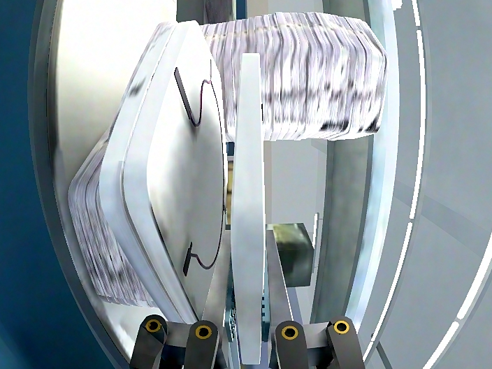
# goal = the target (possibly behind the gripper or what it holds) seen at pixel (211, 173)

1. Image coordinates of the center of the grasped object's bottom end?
(244, 209)

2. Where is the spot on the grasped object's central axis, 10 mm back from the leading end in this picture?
(255, 209)

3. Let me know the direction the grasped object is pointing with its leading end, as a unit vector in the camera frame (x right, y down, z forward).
[-1.00, 0.00, 0.00]

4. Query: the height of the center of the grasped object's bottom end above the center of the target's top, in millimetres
30.7 mm

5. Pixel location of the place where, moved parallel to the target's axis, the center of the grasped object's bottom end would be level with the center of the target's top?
(211, 210)

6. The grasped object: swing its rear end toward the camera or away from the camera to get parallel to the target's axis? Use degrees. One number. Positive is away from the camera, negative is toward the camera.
-0.7

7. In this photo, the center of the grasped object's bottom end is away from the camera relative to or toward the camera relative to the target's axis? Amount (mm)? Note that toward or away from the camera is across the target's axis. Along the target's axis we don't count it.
Unclear from this view: probably between 15.0 mm toward and 5.0 mm away. I'd look again from closer, or from another side.

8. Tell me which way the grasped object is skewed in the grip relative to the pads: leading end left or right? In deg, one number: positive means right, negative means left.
-89.9

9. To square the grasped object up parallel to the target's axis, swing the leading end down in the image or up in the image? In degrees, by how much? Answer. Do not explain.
Down, 0.9°

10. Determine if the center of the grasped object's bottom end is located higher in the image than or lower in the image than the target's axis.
Lower

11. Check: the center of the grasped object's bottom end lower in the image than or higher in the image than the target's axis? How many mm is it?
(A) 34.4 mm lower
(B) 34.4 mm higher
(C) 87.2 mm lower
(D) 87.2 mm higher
A
